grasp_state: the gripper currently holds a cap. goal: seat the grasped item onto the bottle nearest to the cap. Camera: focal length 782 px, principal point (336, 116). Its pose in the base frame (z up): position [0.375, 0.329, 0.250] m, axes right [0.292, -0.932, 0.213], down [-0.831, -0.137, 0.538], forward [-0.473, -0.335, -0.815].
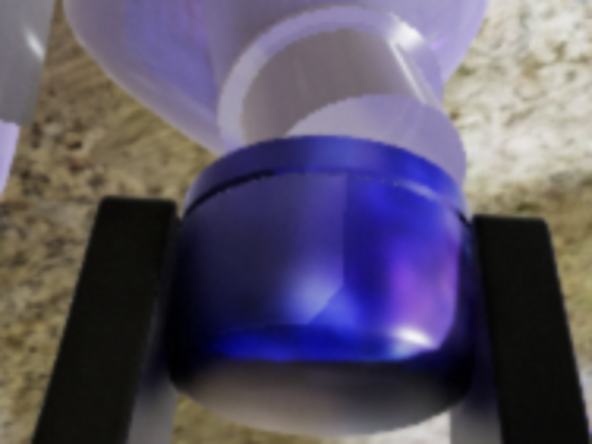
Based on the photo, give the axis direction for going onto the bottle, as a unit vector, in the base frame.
[0.00, 0.00, -1.00]
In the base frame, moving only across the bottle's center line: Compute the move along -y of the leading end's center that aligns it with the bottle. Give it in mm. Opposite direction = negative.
7
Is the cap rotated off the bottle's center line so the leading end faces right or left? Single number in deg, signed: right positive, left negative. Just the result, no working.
18
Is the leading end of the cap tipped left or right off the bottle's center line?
Right
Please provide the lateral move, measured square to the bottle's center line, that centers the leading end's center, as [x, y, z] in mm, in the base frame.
[-0.8, -6.8, 0.0]
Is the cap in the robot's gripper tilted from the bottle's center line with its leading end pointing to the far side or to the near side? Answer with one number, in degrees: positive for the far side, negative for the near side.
-15
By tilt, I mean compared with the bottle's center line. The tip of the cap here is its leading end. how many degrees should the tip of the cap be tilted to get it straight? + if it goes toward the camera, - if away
-15°
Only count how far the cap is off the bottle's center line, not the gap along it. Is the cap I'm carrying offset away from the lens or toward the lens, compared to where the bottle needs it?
It's offset toward the lens.
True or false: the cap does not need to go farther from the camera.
False
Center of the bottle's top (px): (364, 186)
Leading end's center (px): (327, 219)
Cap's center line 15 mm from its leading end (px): (321, 354)
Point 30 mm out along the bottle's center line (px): (446, 393)
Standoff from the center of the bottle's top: 8 mm
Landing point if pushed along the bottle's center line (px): (313, 175)
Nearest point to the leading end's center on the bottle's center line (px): (381, 231)
